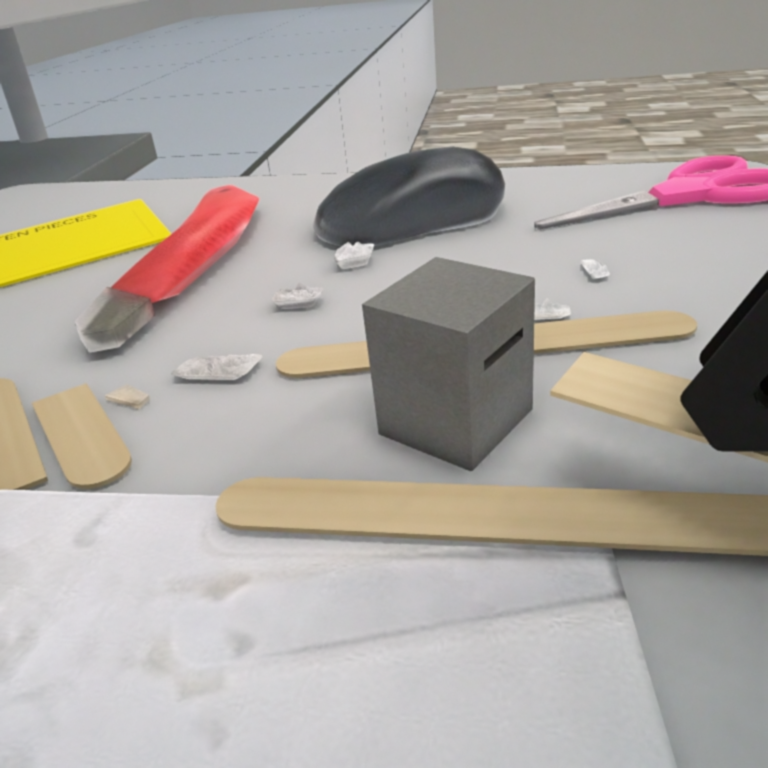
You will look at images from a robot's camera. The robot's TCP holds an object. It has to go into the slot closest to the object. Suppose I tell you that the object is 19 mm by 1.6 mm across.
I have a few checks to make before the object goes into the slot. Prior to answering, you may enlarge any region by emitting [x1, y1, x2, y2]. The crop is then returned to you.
[440, 230, 730, 520]
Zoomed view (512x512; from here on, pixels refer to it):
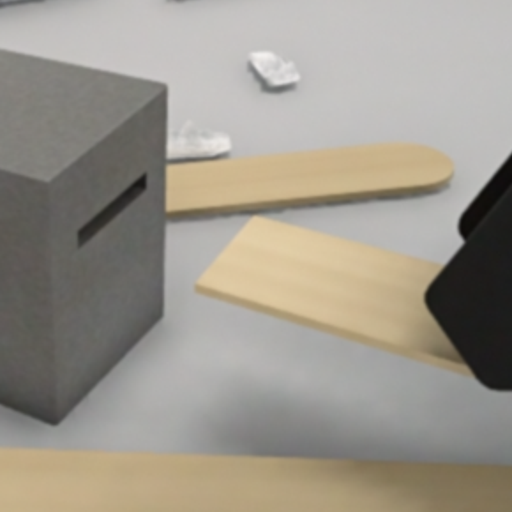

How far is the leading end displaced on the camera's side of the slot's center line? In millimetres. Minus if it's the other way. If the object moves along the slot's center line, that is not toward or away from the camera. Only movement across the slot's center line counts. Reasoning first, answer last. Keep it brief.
Leading end at (225, 252), slot at (113, 209)
Gap along the axis ≈ 18.9 mm
Pushed straight in, it lands at (111, 220)
Its miss has a component of 1.3 px away from the camera
Scale that way ≈ 2.86 px/mm
Offset = 1.3 / 2.86 = 0.5 mm
=> -0.5

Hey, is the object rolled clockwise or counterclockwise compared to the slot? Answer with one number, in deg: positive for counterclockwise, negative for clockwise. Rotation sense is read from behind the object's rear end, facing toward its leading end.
4

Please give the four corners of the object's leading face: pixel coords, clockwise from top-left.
(254, 215), (253, 223), (194, 292), (194, 283)

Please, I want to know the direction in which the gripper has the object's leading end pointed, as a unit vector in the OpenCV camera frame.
[-0.78, -0.27, 0.56]

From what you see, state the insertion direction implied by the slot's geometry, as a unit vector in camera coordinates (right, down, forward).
[-0.78, -0.27, 0.56]
